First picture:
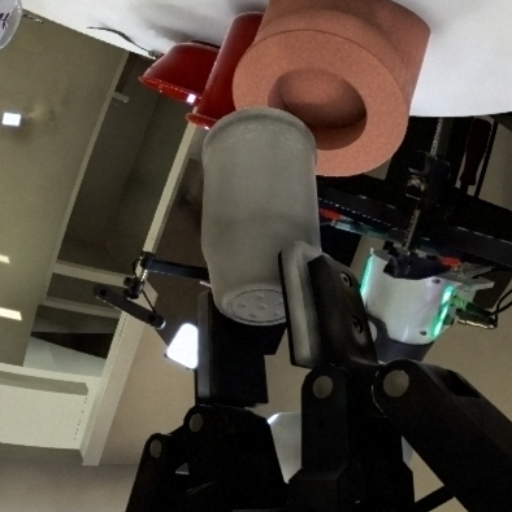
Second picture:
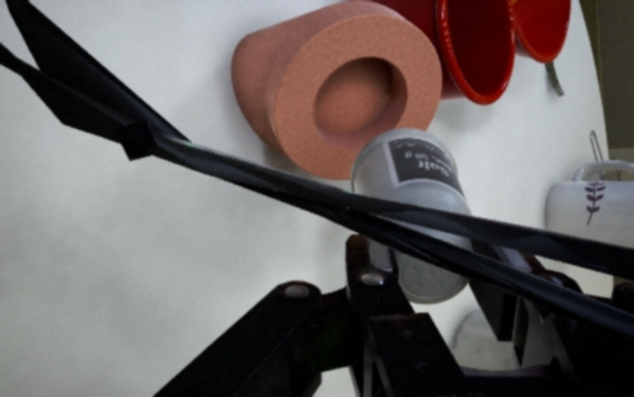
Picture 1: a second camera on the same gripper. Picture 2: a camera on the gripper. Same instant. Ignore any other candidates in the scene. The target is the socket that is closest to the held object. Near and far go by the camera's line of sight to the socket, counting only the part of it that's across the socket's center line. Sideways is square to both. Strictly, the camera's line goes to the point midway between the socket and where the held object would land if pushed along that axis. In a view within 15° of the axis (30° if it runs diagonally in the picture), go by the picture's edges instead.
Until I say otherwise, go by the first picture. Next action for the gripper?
Swing the held object's rear end 18° left and 12° away from the camera, pivoting on its leading end. Shift the held object 14 mm right and 3 mm away from the camera. Then guide it straight in.
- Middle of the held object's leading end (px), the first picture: (259, 152)
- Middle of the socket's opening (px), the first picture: (316, 111)
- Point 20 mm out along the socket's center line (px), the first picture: (304, 138)
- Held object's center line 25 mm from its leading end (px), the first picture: (260, 195)
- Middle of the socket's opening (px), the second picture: (361, 106)
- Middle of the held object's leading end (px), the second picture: (402, 176)
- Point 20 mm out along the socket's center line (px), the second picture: (377, 125)
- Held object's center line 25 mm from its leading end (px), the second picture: (410, 203)
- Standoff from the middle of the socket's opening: 43 mm
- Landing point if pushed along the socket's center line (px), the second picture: (366, 130)
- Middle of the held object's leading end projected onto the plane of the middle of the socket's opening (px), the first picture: (291, 93)
